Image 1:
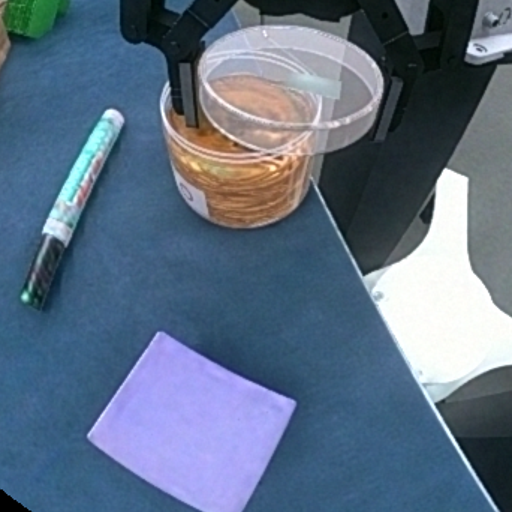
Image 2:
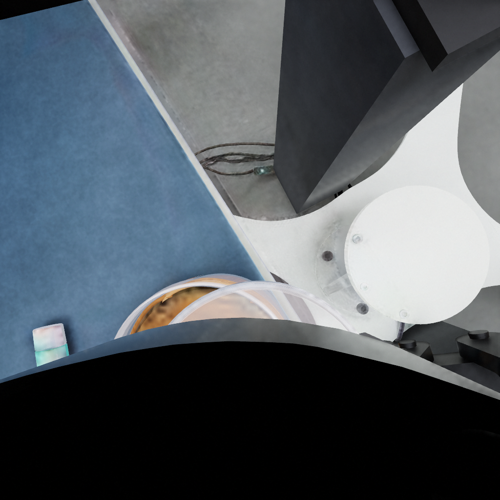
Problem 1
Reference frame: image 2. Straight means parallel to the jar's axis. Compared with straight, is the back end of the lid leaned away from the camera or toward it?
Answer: Toward the camera
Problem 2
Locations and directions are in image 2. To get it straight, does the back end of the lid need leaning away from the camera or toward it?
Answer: Away from the camera
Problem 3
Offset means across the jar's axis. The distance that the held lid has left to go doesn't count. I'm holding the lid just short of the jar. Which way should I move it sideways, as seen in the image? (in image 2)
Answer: Left.
